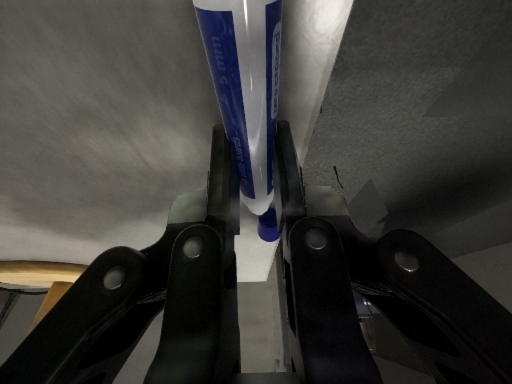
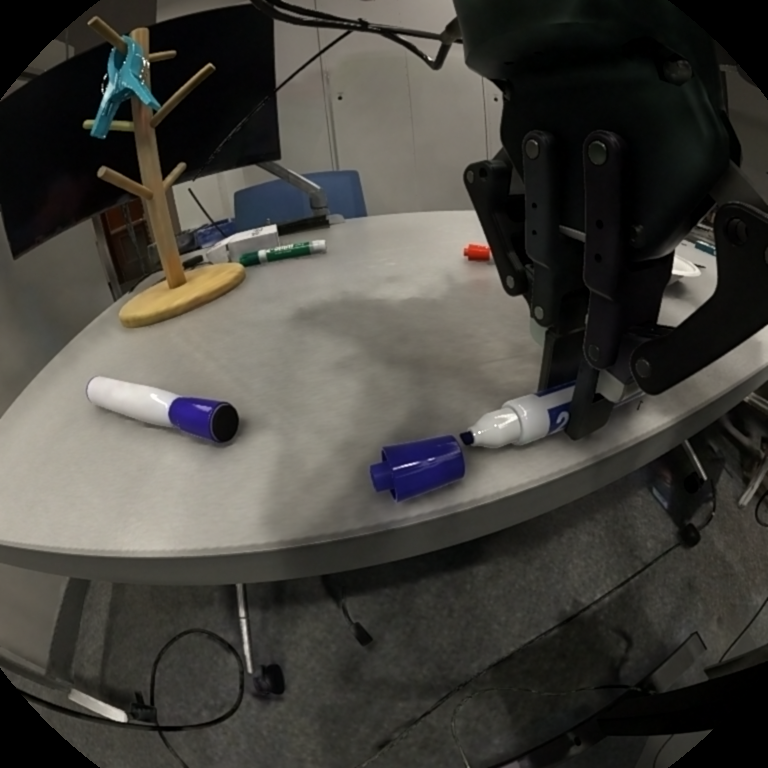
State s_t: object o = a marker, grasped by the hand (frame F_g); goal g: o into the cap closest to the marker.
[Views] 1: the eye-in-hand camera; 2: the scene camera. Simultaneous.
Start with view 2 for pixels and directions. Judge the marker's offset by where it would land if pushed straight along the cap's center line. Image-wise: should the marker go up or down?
Down

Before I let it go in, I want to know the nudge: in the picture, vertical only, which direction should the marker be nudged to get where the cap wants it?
Down

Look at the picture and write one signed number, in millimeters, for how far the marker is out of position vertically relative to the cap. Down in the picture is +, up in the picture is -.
-5.2 mm

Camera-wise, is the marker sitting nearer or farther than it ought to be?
farther

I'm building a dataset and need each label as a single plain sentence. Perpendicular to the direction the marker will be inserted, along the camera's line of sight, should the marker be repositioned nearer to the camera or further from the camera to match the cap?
It should be repositioned nearer to the camera.
